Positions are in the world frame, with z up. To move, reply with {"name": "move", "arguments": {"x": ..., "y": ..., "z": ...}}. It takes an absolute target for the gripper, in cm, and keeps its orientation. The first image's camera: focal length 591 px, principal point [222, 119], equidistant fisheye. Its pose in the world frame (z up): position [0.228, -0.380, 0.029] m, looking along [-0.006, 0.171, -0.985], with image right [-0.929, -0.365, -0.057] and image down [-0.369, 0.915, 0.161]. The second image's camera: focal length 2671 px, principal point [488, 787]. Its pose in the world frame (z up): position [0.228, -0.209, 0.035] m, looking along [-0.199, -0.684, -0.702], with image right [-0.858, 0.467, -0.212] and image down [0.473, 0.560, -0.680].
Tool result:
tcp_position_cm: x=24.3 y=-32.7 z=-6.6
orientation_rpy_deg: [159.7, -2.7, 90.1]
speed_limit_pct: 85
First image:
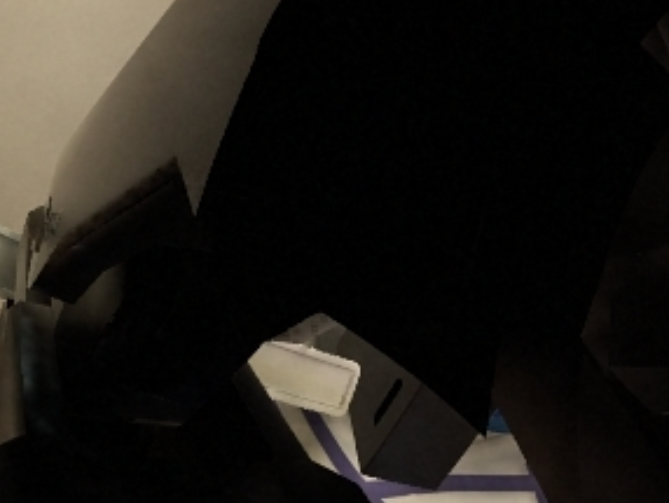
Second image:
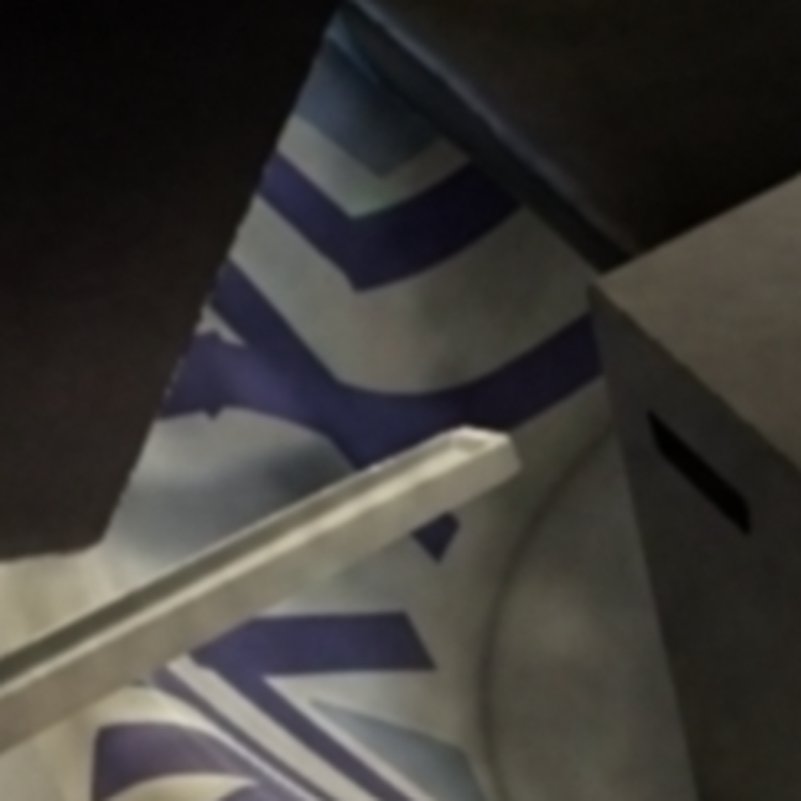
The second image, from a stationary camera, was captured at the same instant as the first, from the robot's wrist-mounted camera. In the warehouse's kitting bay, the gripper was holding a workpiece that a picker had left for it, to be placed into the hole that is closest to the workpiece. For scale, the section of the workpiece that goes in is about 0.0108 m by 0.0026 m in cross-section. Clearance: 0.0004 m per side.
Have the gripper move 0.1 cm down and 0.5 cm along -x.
{"name": "move", "arguments": {"x": 23.8, "y": -32.7, "z": -6.7}}
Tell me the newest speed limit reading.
85%
